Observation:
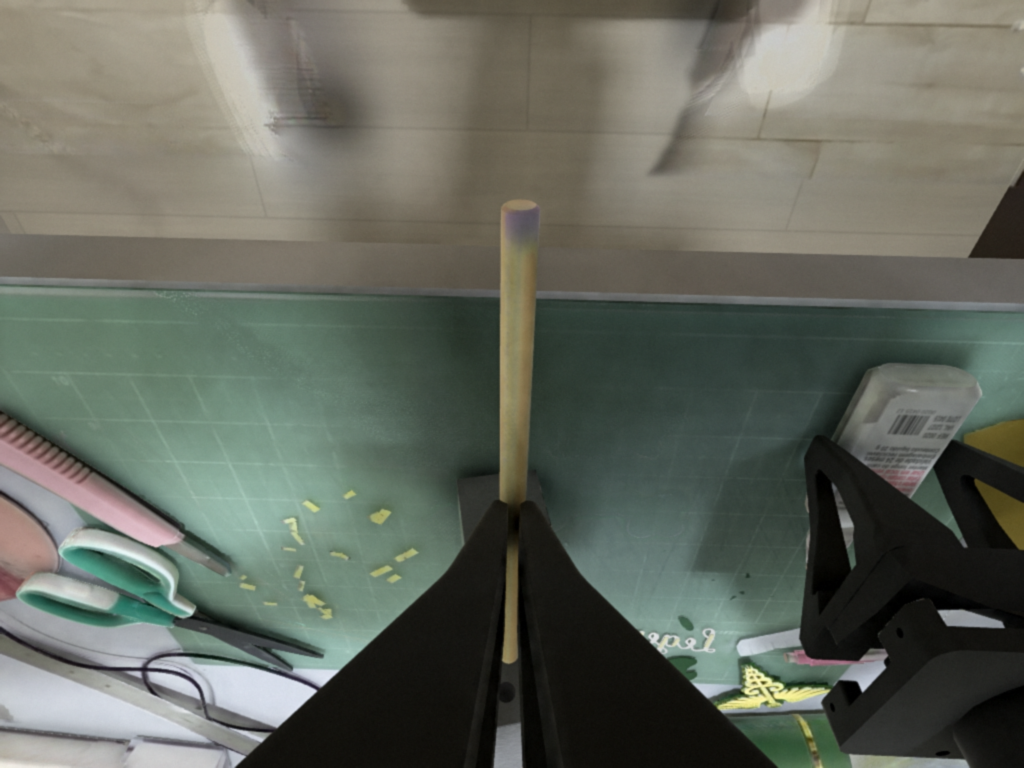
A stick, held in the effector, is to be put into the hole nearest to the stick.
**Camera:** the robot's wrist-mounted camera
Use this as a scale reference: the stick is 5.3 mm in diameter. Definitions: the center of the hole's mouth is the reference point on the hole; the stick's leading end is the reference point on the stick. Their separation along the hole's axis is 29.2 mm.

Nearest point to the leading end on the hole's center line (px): (506, 647)
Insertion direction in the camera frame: [-0.01, 0.79, 0.61]
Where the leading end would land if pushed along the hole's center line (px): (507, 698)
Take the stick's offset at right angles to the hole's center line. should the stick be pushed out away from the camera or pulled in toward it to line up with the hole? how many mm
pushed out away from the camera, 1.9 mm
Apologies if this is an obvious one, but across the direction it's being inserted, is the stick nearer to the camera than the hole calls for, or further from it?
nearer
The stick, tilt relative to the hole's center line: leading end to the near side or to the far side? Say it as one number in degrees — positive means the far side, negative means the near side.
0
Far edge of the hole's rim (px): (506, 681)
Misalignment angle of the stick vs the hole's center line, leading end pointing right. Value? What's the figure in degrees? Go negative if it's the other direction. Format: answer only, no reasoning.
0
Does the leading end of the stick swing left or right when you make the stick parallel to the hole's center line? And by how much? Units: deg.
0°
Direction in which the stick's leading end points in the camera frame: [-0.02, 0.79, 0.61]
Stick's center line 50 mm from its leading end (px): (511, 546)
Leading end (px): (508, 654)
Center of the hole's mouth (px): (506, 692)
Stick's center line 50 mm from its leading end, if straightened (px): (510, 547)
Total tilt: 0°
